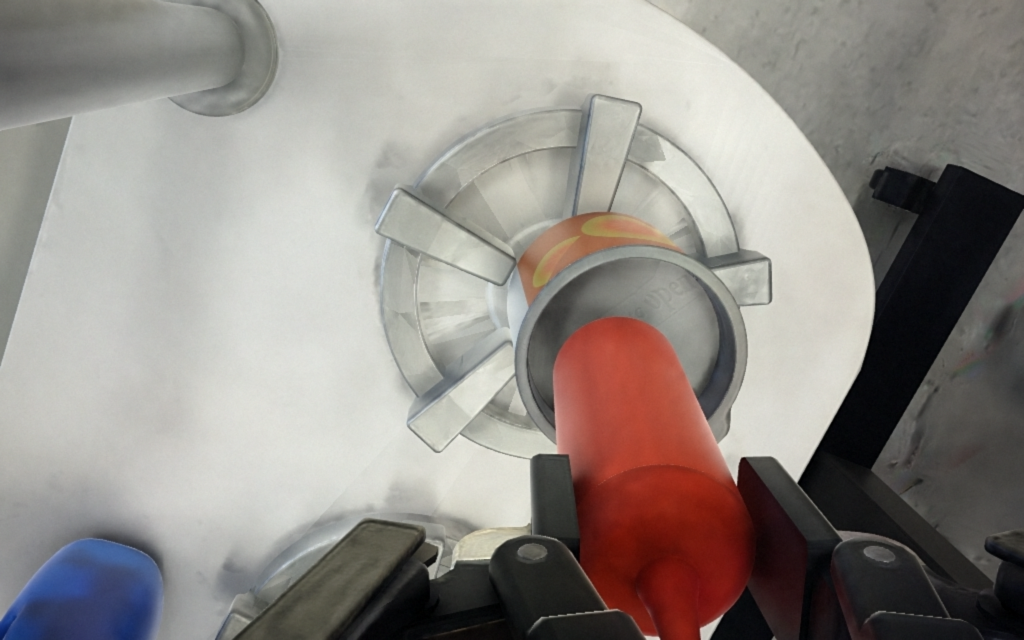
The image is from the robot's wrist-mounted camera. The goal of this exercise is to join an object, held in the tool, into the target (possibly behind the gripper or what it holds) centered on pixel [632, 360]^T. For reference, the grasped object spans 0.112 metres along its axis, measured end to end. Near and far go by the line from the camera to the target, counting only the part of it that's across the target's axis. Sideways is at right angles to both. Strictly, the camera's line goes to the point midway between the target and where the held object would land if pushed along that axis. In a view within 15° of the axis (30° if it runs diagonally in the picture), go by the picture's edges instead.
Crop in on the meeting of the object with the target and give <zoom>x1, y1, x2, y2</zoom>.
<zoom>220, 60, 800, 640</zoom>
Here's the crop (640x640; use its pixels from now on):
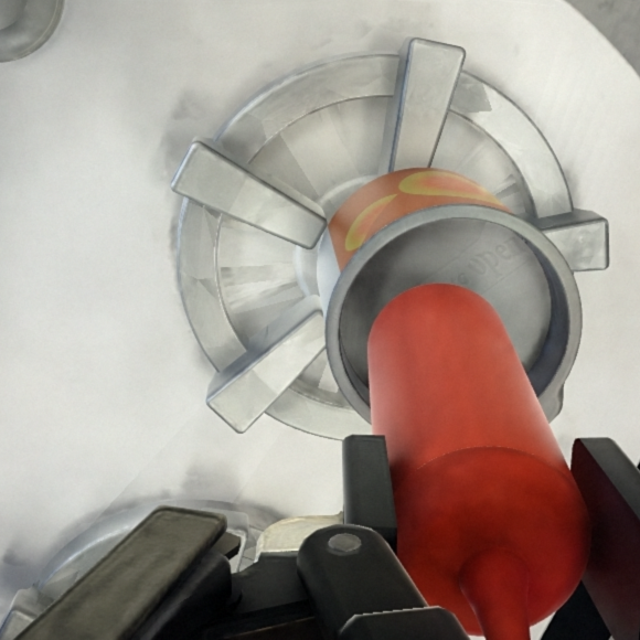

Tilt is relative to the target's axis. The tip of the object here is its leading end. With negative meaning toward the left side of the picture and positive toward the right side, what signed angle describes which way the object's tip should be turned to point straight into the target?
-6°

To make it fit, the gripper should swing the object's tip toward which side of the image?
Left

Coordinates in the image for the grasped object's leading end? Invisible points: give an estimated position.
[436, 346]

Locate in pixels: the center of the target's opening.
[454, 331]

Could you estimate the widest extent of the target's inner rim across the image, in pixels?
231

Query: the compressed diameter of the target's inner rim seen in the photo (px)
212

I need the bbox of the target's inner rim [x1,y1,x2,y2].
[341, 219, 566, 435]

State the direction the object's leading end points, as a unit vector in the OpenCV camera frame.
[0.02, -0.32, 0.95]

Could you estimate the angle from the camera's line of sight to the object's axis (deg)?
23

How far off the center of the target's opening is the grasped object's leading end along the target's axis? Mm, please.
6.3 mm

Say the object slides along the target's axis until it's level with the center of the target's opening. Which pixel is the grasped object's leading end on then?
[431, 337]

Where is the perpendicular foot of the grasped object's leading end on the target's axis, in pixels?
[460, 340]
